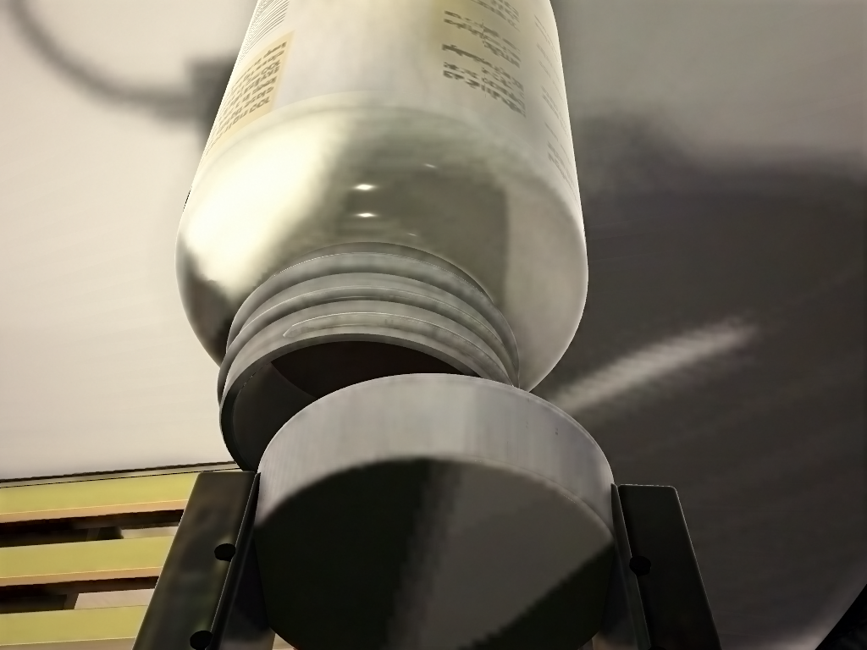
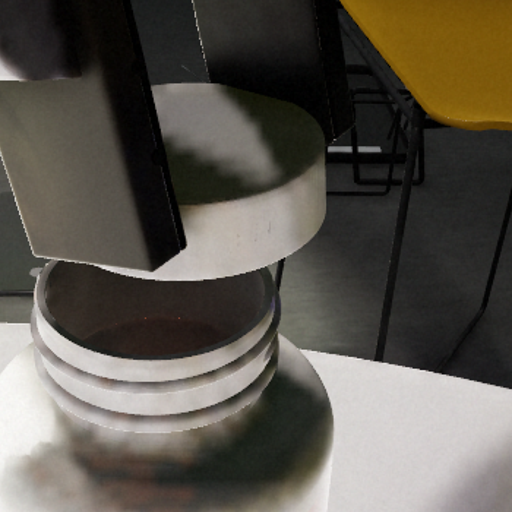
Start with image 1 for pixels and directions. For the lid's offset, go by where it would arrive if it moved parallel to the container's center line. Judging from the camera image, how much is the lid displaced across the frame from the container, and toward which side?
9 mm toward the right
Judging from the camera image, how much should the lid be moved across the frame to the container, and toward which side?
9 mm toward the left
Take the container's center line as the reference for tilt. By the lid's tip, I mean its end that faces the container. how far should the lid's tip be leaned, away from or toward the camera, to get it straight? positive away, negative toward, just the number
-4°
